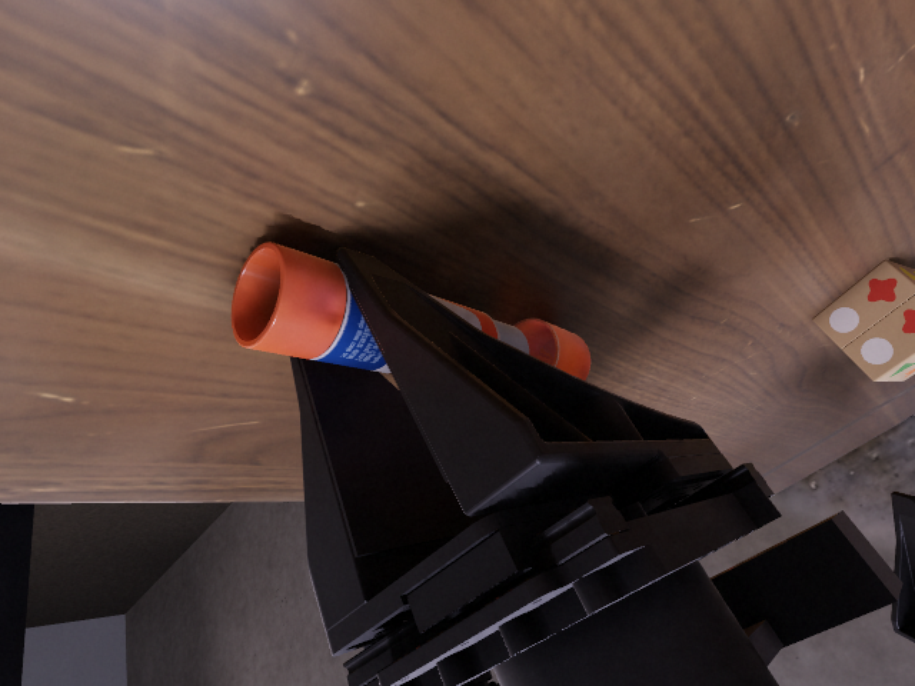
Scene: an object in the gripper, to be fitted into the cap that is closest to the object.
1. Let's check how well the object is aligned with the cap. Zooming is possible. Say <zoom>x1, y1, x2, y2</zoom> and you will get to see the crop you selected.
<zoom>340, 190, 700, 550</zoom>
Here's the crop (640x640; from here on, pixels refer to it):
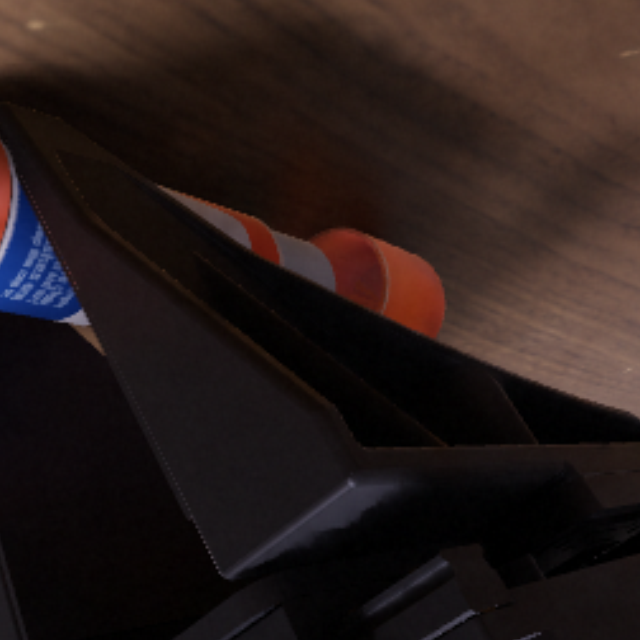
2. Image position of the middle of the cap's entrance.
(331, 289)
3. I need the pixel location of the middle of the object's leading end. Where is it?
(289, 296)
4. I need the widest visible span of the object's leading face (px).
115
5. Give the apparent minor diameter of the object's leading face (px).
89
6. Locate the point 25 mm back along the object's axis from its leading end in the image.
(207, 275)
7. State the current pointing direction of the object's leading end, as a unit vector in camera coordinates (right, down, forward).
[0.68, 0.18, 0.71]
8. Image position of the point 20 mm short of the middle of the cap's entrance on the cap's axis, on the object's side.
(273, 270)
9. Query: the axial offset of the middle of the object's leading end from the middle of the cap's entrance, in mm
9.9
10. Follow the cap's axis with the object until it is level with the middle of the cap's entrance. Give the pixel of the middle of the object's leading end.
(317, 305)
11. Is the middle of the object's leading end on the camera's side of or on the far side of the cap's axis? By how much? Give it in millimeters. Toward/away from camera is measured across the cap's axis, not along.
2.5 mm to the far side
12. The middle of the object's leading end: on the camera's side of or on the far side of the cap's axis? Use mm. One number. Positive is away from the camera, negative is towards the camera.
2.5
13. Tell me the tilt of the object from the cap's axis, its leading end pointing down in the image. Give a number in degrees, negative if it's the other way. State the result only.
-1
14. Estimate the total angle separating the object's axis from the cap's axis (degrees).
1
